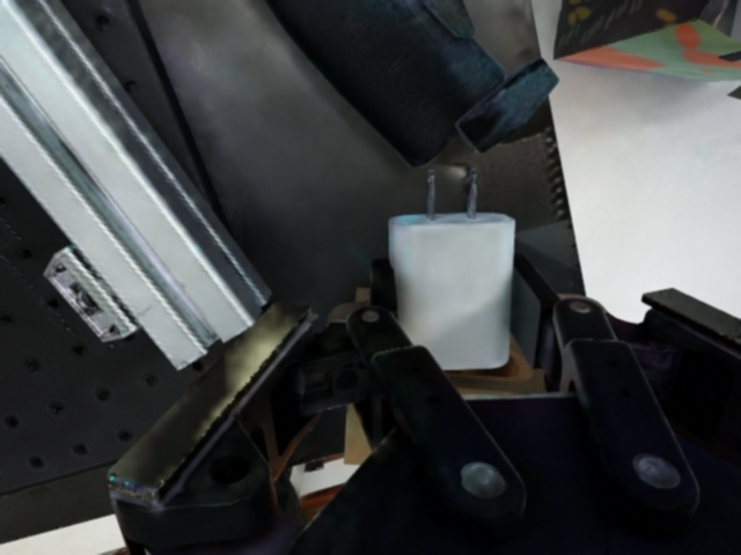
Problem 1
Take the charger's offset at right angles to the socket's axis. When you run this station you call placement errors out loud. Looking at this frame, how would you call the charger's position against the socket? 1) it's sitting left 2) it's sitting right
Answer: 1

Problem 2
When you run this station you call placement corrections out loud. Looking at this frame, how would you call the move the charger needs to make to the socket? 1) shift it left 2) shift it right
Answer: 2

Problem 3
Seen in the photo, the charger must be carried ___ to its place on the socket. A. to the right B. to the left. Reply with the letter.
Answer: A

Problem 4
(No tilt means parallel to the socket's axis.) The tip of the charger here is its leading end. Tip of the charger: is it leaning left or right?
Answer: Right.

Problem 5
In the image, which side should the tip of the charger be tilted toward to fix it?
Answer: Left

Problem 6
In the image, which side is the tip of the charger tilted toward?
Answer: Right

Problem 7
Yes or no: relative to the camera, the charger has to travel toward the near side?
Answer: No

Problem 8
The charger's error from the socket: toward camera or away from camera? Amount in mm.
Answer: Toward camera, 10.5 mm.
